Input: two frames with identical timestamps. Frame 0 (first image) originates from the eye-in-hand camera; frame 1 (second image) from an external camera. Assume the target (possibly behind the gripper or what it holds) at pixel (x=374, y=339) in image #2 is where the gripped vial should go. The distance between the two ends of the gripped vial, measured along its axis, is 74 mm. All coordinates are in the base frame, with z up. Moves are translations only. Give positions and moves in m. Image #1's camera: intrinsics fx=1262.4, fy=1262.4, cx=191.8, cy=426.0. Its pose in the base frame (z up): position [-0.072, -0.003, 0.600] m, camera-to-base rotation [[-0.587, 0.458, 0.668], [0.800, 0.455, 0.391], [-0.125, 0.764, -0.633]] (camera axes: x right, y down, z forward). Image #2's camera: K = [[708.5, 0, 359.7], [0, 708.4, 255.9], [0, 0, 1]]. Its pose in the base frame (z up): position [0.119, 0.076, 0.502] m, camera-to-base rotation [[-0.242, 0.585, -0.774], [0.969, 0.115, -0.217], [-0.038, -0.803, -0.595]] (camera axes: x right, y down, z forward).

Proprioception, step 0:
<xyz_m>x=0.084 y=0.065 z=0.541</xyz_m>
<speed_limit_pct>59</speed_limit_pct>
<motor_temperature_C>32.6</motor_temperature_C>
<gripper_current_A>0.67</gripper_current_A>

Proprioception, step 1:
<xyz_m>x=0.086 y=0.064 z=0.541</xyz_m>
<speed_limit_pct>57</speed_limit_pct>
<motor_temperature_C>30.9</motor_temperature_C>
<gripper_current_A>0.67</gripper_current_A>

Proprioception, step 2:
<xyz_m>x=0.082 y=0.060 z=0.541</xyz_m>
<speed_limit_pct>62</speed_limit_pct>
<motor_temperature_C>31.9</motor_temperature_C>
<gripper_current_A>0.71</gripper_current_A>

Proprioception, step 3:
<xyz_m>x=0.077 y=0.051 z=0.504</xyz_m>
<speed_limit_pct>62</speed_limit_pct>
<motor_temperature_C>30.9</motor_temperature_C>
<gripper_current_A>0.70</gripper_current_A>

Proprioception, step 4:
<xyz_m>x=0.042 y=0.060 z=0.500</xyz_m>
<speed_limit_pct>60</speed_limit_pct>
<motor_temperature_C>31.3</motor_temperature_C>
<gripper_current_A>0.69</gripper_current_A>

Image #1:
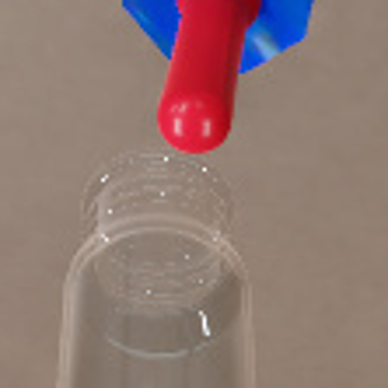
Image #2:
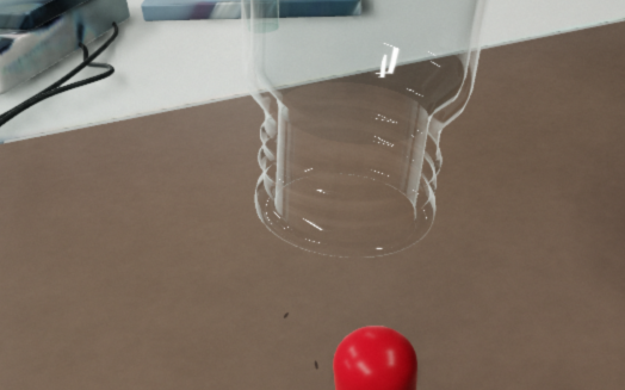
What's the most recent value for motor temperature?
31.3 C

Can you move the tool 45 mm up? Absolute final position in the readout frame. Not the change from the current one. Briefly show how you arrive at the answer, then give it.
Now at x=0.042 y=0.060 z=0.500
Move by x=0.000 y=0.000 z=0.045
x: 0.042 + 0.000 = 0.042
y: 0.060 + 0.000 = 0.060
z: 0.500 + 0.045 = 0.545
=> x=0.042 y=0.060 z=0.545
